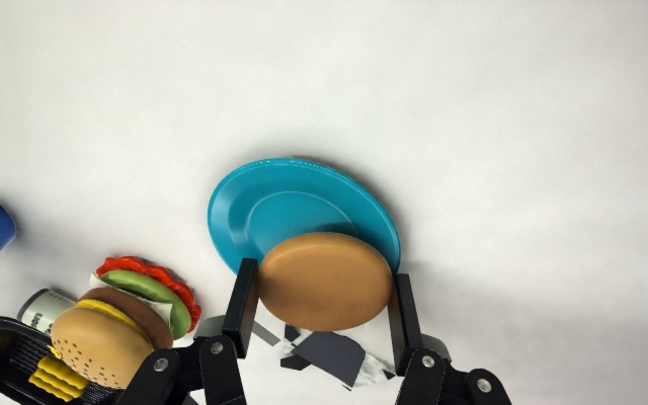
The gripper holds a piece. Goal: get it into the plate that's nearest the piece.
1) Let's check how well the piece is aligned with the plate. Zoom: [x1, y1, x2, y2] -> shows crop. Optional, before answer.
[200, 45, 560, 405]
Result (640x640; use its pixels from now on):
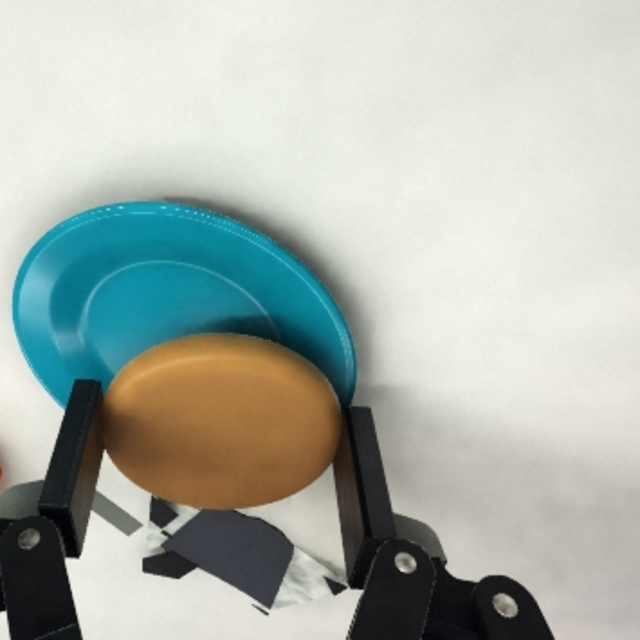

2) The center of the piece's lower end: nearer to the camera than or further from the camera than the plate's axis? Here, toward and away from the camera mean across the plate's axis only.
further

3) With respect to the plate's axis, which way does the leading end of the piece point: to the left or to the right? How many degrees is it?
11 degrees left

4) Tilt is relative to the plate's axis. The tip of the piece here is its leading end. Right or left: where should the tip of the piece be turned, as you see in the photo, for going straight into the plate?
right
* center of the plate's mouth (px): (174, 360)
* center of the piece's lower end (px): (221, 415)
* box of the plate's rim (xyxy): [25, 223, 335, 464]
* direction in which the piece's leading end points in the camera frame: [0.02, -0.59, 0.81]
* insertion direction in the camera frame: [0.23, -0.57, 0.79]
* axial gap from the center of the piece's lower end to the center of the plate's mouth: 7.2 mm
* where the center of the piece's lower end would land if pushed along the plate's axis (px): (226, 396)
